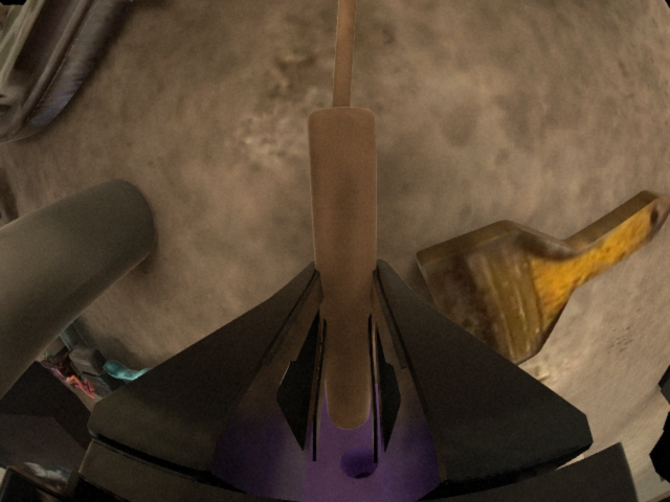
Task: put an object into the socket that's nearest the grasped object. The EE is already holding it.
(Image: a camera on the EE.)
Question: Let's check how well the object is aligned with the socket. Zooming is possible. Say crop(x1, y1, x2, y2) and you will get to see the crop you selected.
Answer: crop(200, 282, 420, 502)
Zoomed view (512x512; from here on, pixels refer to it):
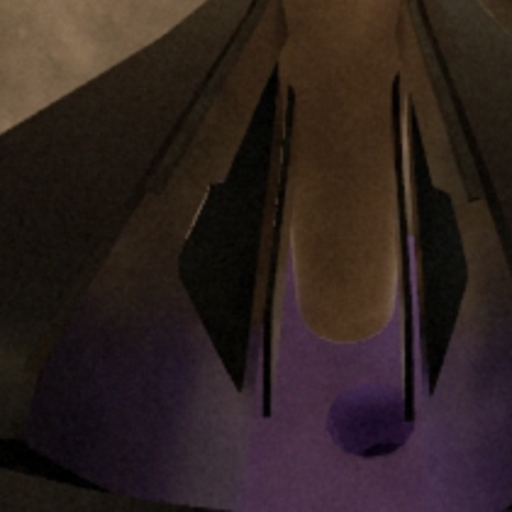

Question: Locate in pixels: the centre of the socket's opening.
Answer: [371, 418]

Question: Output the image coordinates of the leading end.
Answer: [345, 311]

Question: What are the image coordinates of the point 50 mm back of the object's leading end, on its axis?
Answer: [346, 118]

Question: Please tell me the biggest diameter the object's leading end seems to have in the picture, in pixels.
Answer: 91 px

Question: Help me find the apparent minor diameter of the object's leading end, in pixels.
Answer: 69 px

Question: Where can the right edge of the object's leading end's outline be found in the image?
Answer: [390, 303]

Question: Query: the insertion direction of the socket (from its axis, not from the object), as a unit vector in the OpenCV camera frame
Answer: [0.16, 0.90, 0.41]

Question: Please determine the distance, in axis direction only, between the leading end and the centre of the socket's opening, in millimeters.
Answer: 31.1 mm

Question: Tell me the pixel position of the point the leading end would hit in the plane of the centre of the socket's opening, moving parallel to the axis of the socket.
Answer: [363, 380]

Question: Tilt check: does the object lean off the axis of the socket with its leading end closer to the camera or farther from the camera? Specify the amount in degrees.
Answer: Closer, 1°

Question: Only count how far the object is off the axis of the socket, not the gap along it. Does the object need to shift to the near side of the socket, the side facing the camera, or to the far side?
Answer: near

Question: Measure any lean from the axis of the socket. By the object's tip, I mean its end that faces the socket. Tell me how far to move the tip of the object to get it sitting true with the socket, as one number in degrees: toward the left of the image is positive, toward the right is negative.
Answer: -8°

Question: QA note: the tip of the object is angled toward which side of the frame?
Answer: Left

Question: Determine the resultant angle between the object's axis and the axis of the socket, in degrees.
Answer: 8°
